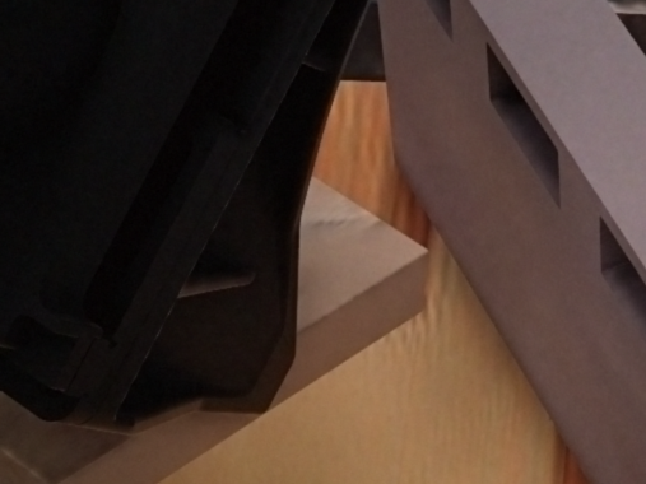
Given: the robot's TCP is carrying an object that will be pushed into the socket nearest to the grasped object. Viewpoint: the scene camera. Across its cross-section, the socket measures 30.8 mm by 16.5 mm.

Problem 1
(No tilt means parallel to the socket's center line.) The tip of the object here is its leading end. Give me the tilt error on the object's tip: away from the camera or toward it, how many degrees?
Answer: Away from the camera, 25°

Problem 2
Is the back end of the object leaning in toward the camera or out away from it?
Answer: toward

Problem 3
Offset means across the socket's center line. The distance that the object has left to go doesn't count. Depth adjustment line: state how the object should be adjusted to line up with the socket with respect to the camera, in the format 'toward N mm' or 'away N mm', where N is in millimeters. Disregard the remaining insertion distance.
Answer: away 7.5 mm

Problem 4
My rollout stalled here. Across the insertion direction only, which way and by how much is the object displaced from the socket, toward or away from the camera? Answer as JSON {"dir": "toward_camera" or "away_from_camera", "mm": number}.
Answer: {"dir": "toward_camera", "mm": 7.5}

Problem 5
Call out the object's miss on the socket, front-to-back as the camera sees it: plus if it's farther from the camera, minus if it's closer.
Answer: -7.5 mm

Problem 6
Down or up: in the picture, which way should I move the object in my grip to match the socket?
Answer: up

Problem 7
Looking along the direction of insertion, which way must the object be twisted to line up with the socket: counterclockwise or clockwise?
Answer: clockwise

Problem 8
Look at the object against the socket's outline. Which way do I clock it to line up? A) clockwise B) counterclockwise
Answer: A

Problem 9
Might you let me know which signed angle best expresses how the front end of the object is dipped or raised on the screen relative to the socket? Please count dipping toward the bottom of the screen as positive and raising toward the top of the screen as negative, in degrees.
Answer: -9°

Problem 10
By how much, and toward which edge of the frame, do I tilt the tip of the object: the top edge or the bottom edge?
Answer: 9° toward the bottom edge

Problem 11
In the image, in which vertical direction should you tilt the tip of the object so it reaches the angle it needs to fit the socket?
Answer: Down
